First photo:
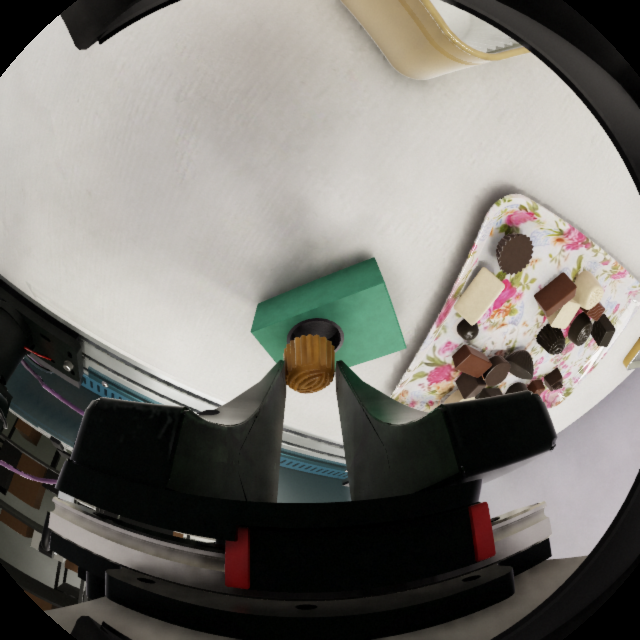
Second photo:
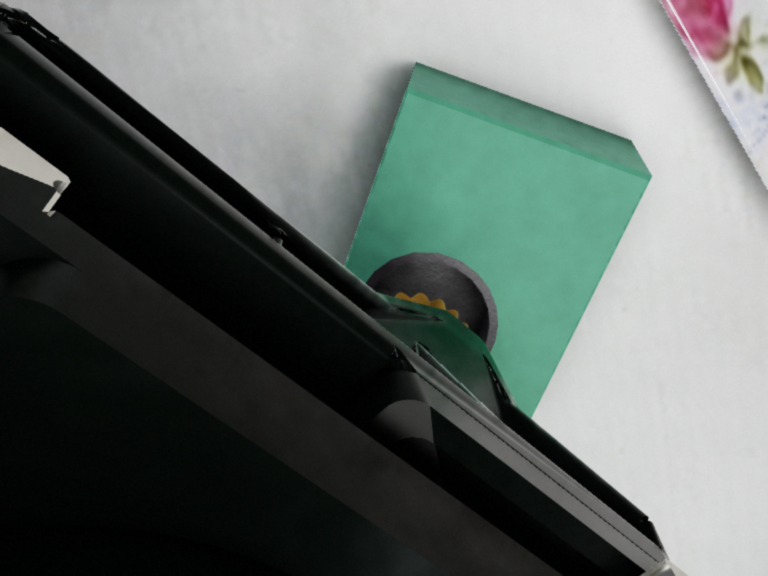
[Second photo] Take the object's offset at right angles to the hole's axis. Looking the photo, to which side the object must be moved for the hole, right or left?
Right
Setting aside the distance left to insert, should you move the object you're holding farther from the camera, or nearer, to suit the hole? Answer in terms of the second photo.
Nearer
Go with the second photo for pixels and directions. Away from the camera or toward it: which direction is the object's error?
Away from the camera.
